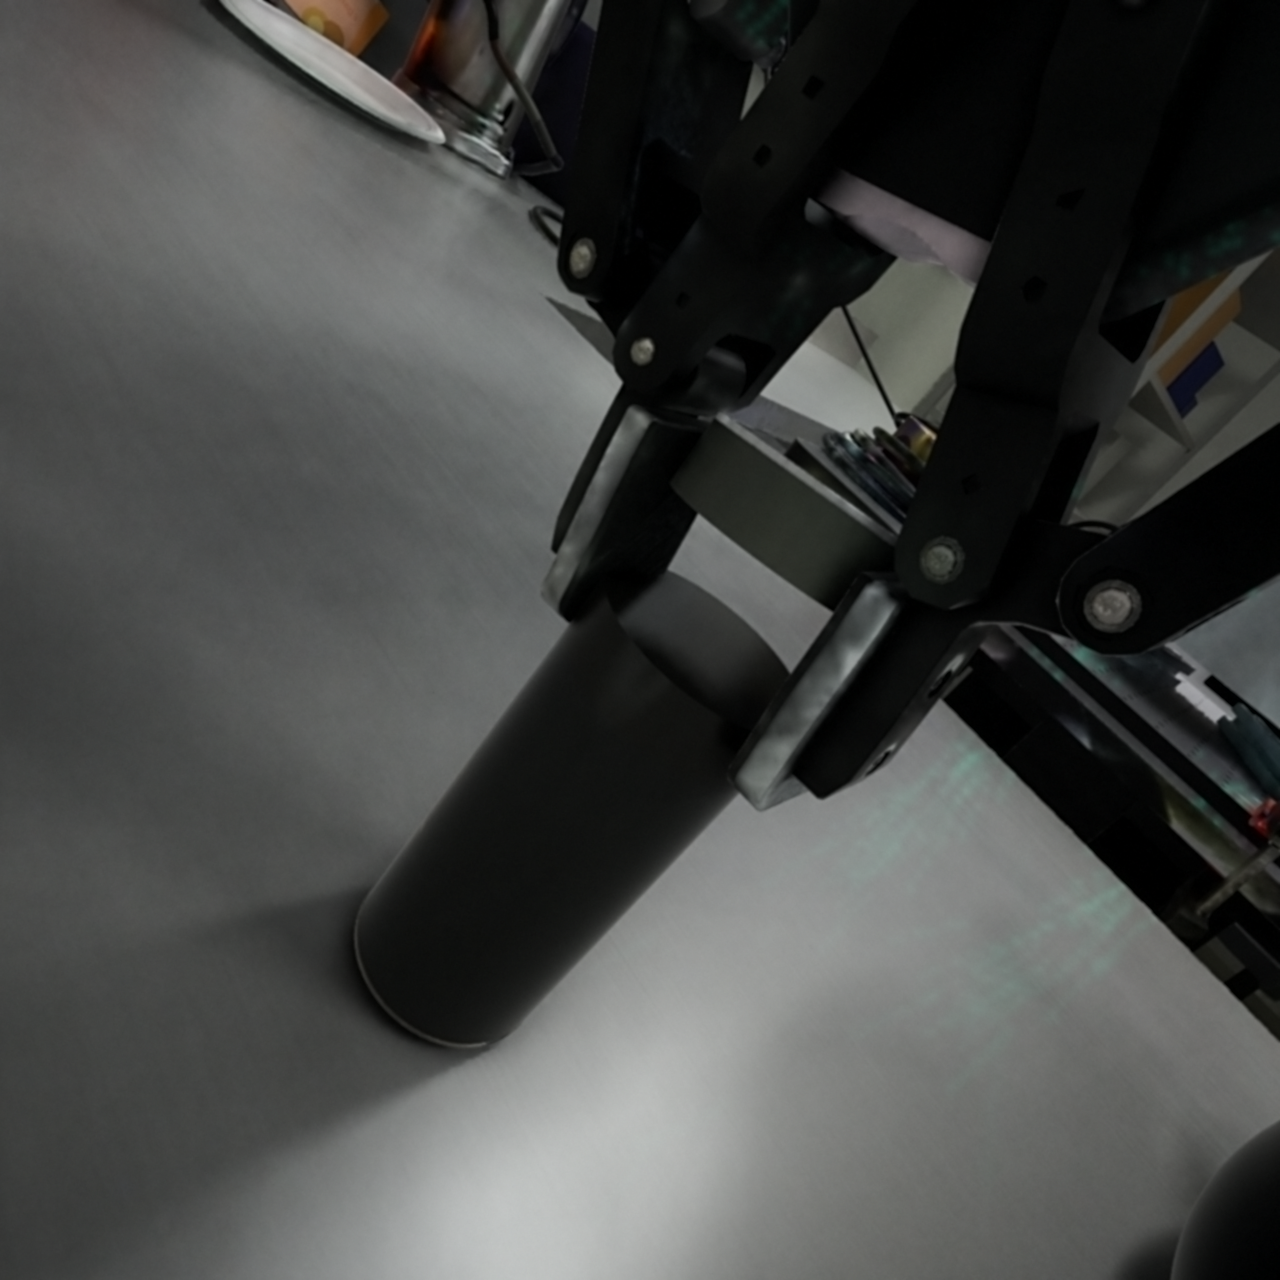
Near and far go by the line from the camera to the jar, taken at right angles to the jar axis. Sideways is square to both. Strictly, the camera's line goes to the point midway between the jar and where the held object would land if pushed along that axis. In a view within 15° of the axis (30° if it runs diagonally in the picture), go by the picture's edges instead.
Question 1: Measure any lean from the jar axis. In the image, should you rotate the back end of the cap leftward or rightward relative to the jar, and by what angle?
Rightward, 3°

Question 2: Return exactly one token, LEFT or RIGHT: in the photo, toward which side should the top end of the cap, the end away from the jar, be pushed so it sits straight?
RIGHT

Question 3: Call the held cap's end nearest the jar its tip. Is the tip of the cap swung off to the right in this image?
Yes.

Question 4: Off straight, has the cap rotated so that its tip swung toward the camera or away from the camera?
Toward the camera

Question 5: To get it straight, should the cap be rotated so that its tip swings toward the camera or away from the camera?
Away from the camera
